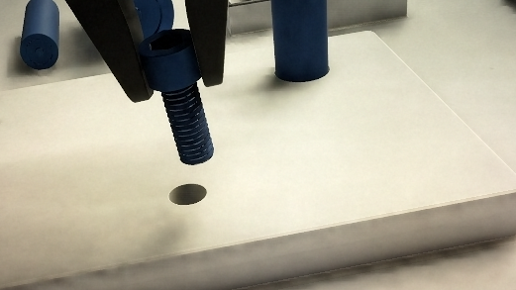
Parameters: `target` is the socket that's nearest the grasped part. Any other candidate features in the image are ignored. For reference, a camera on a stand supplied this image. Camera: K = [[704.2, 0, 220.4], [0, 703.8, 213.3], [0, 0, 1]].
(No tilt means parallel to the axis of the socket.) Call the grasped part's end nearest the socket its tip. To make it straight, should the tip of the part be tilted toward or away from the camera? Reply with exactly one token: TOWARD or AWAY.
TOWARD

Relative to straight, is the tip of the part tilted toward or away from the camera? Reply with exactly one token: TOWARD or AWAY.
AWAY

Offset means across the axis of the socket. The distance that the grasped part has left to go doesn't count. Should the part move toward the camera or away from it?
away

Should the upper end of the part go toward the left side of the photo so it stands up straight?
No

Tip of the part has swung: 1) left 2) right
2

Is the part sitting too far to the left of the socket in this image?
No
